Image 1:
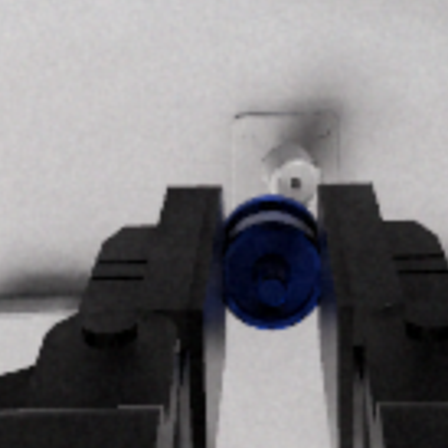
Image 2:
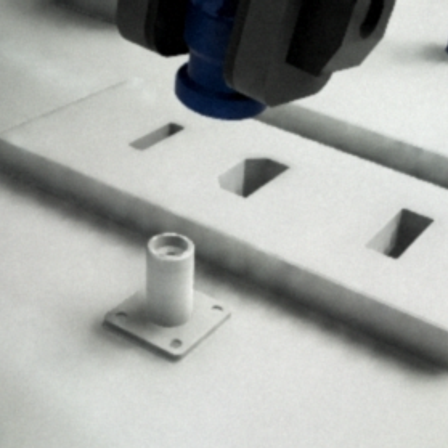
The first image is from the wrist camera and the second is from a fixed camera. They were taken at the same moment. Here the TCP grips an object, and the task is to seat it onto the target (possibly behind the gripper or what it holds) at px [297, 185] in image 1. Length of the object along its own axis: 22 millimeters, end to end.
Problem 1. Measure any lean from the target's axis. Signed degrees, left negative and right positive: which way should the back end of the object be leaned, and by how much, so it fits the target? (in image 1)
+6°

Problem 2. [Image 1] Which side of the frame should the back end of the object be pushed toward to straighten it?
Right

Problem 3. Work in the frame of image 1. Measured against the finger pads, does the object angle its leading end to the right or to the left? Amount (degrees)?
0 degrees

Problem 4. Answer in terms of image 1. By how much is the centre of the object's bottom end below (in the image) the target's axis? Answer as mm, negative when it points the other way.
+2.7

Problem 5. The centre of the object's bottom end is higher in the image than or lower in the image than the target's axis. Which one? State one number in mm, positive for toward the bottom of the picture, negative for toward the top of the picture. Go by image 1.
+2.7
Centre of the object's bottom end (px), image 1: x=271, y=248
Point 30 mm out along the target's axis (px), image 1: x=326, y=228
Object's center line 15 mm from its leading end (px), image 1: x=271, y=277
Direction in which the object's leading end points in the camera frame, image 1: [-0.02, -0.01, 1.00]
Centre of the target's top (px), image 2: x=170, y=245
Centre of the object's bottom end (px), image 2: x=221, y=98
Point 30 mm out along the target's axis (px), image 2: x=173, y=80
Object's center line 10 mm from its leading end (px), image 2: x=229, y=35
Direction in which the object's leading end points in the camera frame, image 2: [-0.19, 0.76, 0.63]
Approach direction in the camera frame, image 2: [-0.11, 0.80, 0.59]
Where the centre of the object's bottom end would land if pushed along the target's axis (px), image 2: x=212, y=253
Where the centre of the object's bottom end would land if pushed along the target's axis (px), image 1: x=252, y=204

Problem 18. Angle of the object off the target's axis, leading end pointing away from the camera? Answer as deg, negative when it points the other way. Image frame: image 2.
+4

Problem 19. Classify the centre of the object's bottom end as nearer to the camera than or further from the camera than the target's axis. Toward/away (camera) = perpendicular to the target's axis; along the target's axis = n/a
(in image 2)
Nearer

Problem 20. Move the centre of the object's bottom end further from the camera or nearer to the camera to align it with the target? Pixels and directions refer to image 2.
Further
